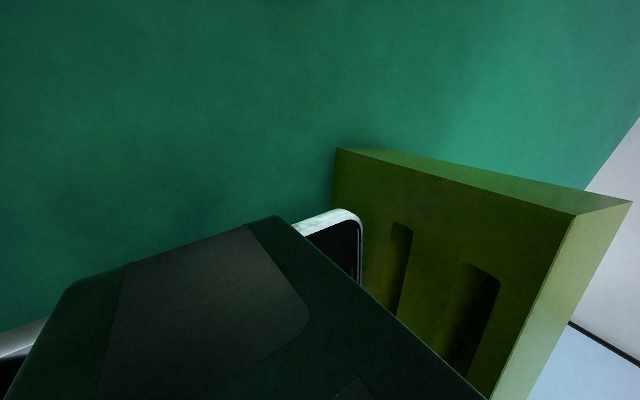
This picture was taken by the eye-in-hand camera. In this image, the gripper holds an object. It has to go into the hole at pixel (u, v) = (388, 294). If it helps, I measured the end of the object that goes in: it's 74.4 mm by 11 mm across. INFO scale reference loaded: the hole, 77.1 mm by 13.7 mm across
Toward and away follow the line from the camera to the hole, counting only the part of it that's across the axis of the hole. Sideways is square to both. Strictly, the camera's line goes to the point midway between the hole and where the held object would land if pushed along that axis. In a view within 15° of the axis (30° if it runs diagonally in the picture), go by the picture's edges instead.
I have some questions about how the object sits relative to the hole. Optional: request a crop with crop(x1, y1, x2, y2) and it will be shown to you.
crop(260, 80, 580, 400)
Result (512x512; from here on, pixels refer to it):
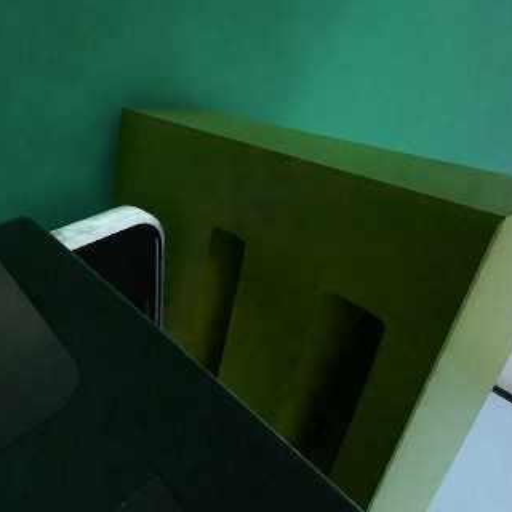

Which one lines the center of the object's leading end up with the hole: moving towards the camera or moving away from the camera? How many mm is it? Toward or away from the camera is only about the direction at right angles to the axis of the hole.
11.2 mm towards

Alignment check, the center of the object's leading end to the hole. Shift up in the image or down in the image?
Down

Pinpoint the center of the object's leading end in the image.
(155, 295)

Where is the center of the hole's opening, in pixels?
(206, 343)

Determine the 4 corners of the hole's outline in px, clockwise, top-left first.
(211, 221), (247, 241), (201, 451), (176, 417)

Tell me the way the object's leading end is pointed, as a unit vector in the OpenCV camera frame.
[0.83, -0.27, 0.48]

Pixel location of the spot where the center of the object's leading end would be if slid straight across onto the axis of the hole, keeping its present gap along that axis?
(191, 348)

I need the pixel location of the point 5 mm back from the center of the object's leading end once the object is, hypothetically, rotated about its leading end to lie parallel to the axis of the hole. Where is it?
(143, 298)

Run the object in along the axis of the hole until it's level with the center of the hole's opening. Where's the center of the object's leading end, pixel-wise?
(169, 292)
